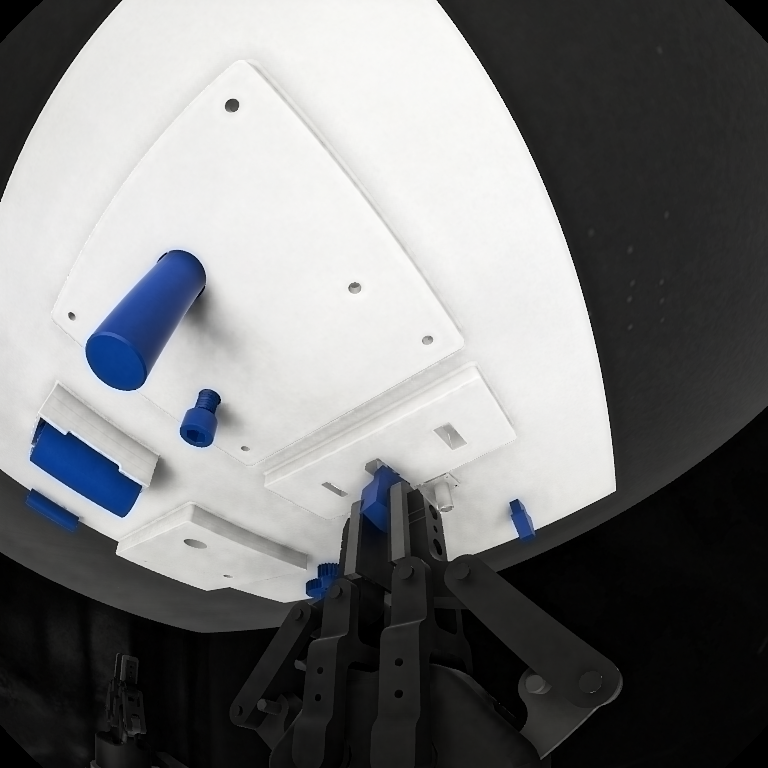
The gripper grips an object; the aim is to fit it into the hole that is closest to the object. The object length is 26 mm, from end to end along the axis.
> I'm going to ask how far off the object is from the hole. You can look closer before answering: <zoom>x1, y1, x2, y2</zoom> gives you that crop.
<zoom>320, 440, 440, 560</zoom>
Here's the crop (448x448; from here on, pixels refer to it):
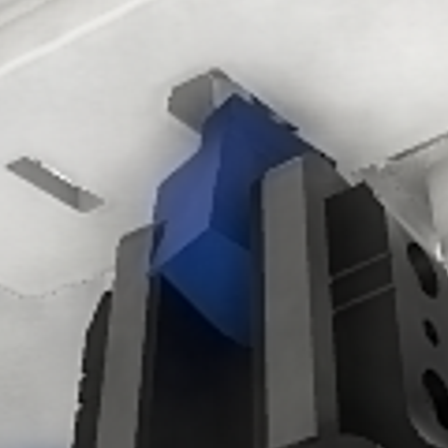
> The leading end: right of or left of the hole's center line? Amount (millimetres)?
Right, 4.4 mm
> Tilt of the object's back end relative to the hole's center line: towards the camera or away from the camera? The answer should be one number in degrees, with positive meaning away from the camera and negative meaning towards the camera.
-18
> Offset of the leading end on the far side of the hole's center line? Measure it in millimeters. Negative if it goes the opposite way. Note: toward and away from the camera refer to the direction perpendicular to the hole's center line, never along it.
-0.5
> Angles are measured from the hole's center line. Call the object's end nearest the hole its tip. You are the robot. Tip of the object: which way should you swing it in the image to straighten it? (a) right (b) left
b
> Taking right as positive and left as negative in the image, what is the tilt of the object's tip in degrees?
9°
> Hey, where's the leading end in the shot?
(265, 146)
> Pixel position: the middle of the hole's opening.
(226, 116)
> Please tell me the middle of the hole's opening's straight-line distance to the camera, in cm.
16.7 cm
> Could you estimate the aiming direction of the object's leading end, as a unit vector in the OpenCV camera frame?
[0.08, -0.43, 0.90]
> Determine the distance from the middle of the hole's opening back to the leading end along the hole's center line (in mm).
5.5 mm
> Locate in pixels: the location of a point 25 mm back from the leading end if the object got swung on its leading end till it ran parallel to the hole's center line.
(289, 329)
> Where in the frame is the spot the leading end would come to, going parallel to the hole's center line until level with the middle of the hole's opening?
(261, 110)
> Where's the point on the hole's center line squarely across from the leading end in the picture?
(230, 152)
